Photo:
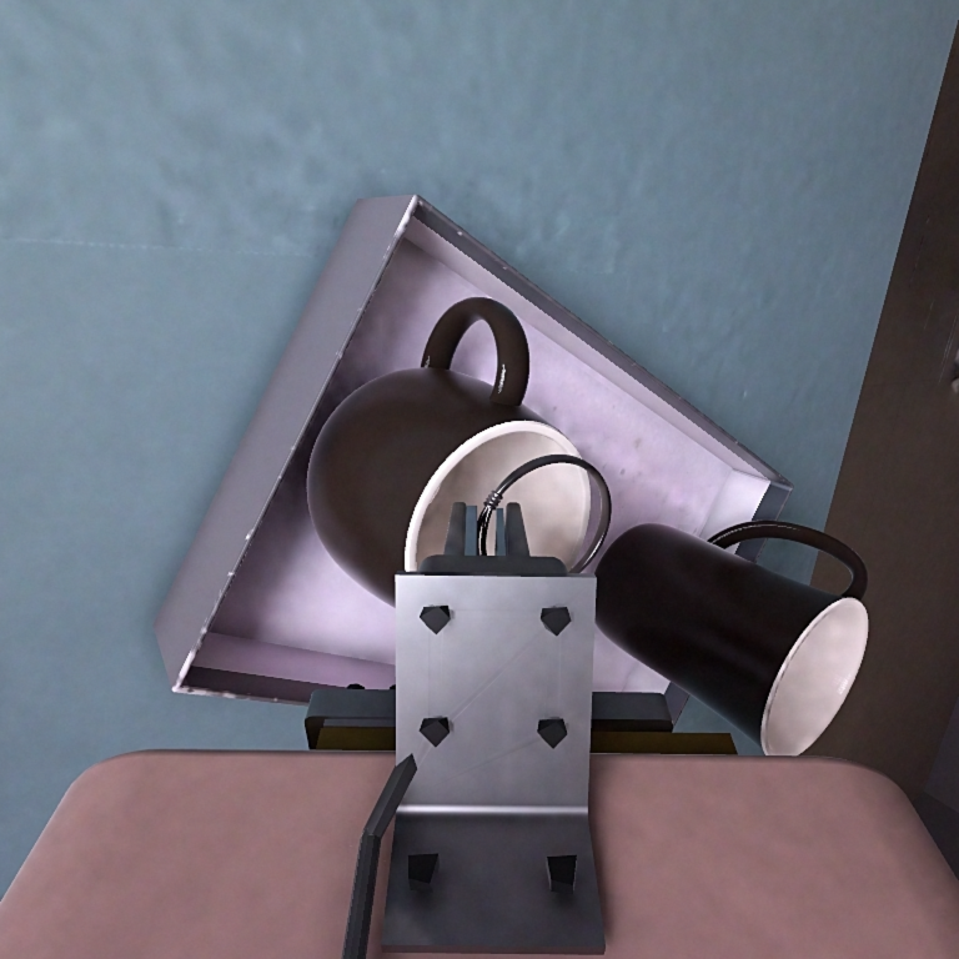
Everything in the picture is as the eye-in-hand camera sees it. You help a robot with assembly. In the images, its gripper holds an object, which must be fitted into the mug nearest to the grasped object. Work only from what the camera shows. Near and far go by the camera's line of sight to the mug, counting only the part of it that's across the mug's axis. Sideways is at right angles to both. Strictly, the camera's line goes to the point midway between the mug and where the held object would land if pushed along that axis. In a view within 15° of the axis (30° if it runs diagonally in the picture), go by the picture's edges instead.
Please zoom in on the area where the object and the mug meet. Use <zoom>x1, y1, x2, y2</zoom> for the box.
<zoom>370, 340, 740, 710</zoom>
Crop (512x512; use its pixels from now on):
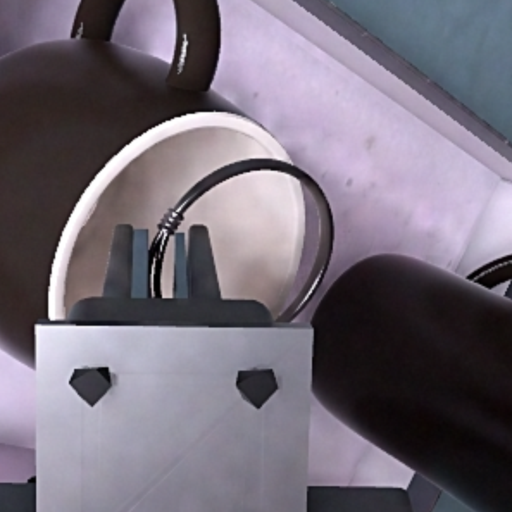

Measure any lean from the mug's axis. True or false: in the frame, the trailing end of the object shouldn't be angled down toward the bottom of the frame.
True

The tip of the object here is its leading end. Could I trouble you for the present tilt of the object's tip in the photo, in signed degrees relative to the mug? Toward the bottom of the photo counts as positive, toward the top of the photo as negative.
-7°

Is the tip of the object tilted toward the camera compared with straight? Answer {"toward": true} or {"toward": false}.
{"toward": false}

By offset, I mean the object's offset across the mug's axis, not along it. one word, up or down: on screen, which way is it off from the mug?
up

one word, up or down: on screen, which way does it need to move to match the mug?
down
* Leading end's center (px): (235, 257)
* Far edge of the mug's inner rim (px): (272, 313)
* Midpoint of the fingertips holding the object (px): (160, 270)
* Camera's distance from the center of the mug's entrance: 21.0 cm
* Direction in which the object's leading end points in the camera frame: [-0.45, -0.37, 0.82]
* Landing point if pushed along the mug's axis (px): (205, 240)
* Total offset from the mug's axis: 0.0071 m
